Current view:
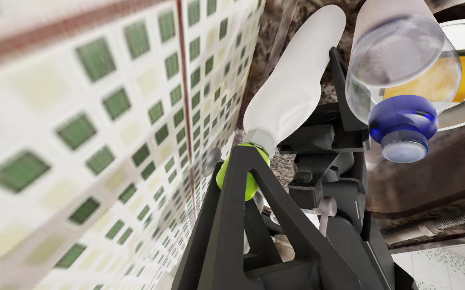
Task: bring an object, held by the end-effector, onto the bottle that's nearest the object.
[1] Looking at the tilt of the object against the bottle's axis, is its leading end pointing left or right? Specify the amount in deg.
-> right, 4 deg
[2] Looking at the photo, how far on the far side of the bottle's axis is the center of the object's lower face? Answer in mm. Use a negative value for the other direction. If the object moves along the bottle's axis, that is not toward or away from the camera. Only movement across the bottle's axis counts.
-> 1.7
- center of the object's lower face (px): (251, 157)
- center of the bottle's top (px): (254, 152)
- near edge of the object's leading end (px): (257, 146)
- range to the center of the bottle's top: 12.6 cm
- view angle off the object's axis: 55 deg
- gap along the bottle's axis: 3.1 mm
